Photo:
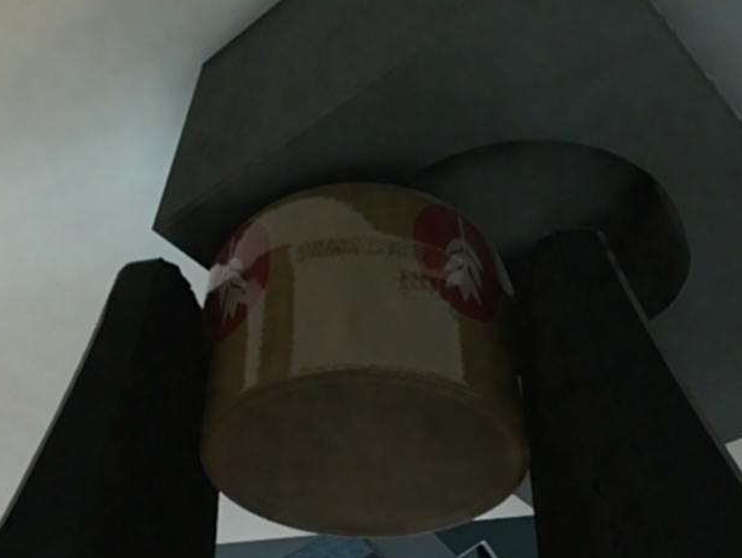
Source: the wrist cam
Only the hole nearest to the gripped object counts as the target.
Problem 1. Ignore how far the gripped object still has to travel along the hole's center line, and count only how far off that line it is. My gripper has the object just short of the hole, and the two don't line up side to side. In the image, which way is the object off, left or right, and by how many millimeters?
Left, 18.7 mm
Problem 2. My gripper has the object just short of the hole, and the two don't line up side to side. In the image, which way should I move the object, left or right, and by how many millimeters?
Right, 18.7 mm
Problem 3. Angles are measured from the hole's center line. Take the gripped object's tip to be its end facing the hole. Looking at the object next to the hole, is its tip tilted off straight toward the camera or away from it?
Its tip is tilted off toward the camera.
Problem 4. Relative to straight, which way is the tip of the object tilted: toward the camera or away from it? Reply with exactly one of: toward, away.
toward
